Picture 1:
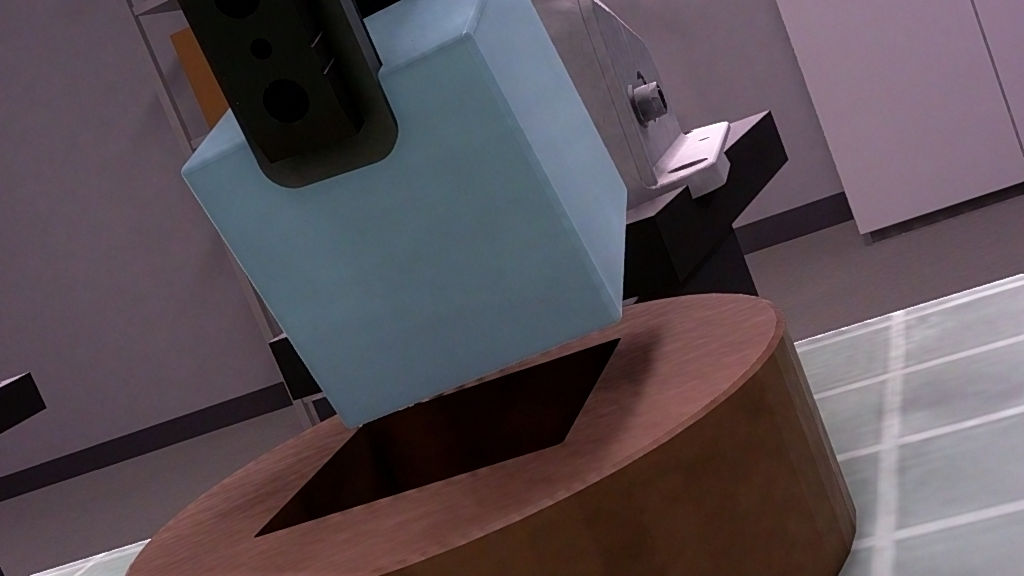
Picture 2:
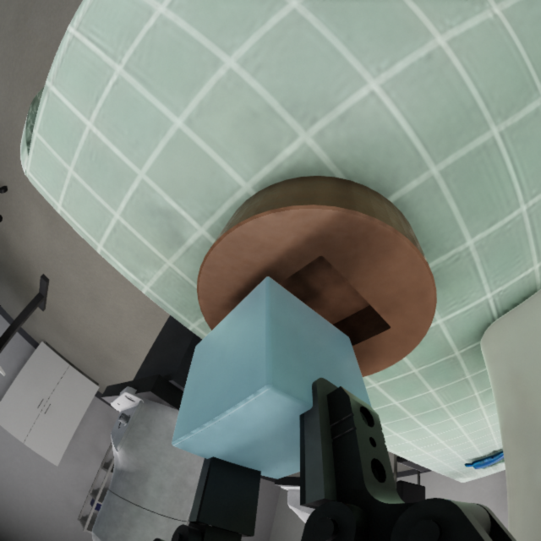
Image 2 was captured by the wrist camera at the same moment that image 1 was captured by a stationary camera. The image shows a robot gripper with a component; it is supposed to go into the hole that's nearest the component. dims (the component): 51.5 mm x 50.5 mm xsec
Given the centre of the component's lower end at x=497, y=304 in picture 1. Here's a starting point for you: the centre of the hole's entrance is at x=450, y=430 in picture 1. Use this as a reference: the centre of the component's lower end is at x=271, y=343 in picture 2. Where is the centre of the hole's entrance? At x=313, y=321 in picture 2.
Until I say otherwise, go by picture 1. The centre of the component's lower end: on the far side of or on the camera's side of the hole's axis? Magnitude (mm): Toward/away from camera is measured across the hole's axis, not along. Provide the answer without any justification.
far side, 7.4 mm
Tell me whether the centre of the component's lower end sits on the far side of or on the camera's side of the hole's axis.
far side
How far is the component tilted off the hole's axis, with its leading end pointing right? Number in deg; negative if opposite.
7
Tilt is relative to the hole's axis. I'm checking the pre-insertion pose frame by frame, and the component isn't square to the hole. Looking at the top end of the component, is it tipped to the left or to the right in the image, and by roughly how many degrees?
To the left, about 7°
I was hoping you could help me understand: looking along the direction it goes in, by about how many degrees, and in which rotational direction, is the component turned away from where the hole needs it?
2° counterclockwise
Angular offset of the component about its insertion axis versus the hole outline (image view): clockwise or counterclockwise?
counterclockwise
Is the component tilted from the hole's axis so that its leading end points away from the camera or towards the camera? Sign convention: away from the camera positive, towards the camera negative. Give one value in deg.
13
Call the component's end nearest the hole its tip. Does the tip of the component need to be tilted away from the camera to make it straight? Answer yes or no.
no
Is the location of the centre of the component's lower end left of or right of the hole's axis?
right
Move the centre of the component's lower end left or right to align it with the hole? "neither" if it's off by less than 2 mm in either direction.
left
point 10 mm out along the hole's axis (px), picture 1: x=428, y=377
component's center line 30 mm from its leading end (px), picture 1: x=415, y=161
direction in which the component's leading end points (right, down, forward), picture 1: [0.46, 0.81, 0.37]
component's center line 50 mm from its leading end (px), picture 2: x=274, y=444
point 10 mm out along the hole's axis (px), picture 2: x=311, y=337
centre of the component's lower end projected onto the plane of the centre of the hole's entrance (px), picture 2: x=278, y=317
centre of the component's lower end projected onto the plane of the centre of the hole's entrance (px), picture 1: x=530, y=386
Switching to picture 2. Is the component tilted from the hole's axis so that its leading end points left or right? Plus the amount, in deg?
left, 11°
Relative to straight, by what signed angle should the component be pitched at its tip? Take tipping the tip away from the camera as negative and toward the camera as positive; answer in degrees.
+10°
